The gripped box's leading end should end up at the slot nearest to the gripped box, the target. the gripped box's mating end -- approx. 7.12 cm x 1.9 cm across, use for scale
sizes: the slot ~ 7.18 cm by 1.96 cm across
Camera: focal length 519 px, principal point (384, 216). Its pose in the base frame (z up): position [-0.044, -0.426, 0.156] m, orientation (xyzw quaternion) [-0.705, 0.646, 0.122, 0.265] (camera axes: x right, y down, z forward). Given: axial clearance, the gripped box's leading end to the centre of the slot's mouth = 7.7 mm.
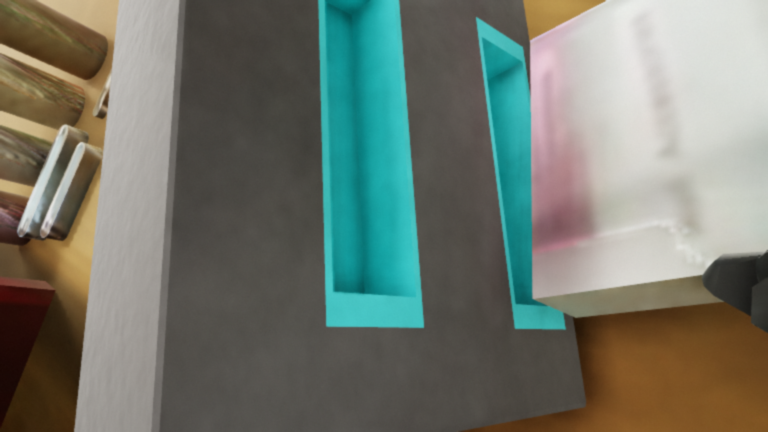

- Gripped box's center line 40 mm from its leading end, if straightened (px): (731, 109)
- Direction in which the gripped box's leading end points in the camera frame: [-0.69, 0.21, 0.69]

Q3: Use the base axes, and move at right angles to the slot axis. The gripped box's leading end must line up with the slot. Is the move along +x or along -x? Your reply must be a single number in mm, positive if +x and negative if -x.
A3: 3
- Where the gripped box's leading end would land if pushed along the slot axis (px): (525, 179)

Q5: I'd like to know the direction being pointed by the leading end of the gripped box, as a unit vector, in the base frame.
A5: [-0.18, 0.95, -0.26]
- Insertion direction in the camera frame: [-0.67, 0.24, 0.70]
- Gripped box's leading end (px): (551, 170)

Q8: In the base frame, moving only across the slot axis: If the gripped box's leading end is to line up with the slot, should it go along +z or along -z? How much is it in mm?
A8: +z, 2 mm

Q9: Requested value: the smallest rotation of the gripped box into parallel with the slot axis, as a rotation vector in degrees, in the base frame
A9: [-1, 0, 2]

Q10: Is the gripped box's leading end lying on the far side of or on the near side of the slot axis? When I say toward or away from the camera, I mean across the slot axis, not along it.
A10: Far side

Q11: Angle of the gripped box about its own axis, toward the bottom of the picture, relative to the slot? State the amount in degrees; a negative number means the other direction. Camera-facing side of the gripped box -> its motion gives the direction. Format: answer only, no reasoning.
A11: -11

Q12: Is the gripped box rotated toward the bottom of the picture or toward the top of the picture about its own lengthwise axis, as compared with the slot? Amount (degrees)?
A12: Up, 11°
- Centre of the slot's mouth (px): (519, 168)

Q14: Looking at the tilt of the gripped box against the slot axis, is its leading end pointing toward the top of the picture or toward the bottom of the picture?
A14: Up
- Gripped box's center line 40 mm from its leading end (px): (734, 116)

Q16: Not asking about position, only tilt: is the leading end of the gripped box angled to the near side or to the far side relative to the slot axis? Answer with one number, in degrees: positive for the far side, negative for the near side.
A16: 0

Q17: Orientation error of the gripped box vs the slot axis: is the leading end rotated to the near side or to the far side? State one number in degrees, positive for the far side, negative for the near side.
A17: 0
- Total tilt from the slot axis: 2°
